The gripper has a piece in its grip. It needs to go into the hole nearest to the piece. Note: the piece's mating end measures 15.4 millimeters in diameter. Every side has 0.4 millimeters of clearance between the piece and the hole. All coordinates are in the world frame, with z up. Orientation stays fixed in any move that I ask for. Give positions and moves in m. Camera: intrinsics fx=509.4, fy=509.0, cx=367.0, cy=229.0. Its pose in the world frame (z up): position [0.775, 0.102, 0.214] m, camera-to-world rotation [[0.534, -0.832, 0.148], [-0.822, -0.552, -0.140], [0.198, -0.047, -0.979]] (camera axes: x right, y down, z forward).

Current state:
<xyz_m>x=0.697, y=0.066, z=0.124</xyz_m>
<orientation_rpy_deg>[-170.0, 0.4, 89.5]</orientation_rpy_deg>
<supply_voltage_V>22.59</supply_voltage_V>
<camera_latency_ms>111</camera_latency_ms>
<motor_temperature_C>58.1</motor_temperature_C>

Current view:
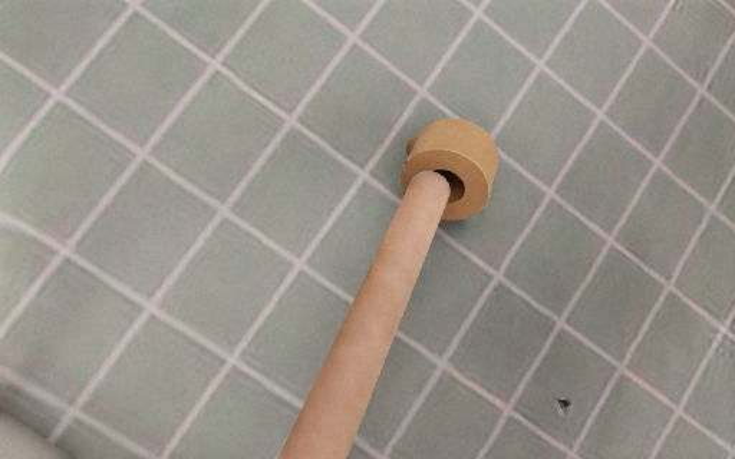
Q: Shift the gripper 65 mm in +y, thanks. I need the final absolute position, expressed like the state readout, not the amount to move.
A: x=0.697, y=0.131, z=0.124
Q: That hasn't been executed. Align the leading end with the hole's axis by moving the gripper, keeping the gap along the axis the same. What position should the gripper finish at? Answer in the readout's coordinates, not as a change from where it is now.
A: x=0.698, y=0.062, z=0.125
